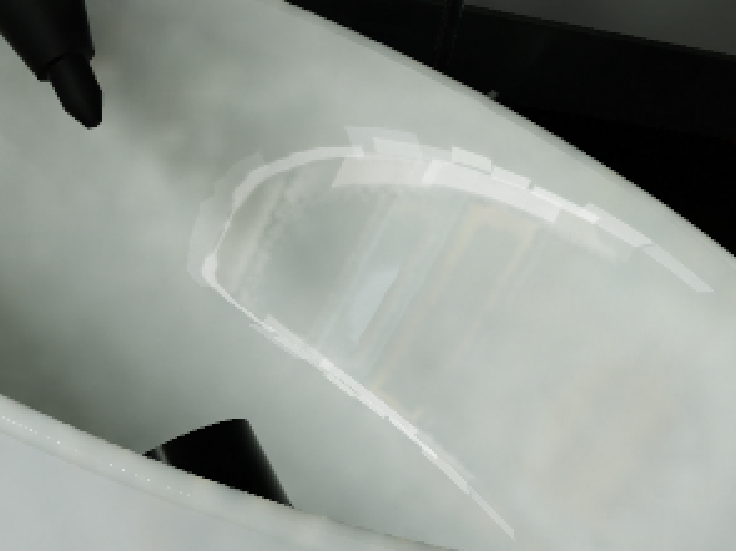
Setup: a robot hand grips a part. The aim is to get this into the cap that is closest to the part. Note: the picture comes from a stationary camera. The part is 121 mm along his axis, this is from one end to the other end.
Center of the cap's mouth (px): (174, 457)
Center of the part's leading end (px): (95, 127)
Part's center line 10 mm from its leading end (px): (52, 35)
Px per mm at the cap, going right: 10.7

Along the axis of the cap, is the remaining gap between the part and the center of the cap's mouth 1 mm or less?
No
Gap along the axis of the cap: 31.6 mm
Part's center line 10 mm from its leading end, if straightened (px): (52, 35)
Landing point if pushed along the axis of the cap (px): (236, 423)

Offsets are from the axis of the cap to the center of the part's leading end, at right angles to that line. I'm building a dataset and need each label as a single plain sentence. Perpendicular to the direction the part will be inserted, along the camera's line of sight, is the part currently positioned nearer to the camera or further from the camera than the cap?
It is positioned nearer to the camera.

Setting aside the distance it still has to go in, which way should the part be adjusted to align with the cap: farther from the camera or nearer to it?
Farther

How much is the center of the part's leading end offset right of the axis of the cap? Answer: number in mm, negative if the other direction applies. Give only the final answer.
+6.5

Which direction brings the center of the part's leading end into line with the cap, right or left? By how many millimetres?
6.5 mm left

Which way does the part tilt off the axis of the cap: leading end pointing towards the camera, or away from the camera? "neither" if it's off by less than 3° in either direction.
neither
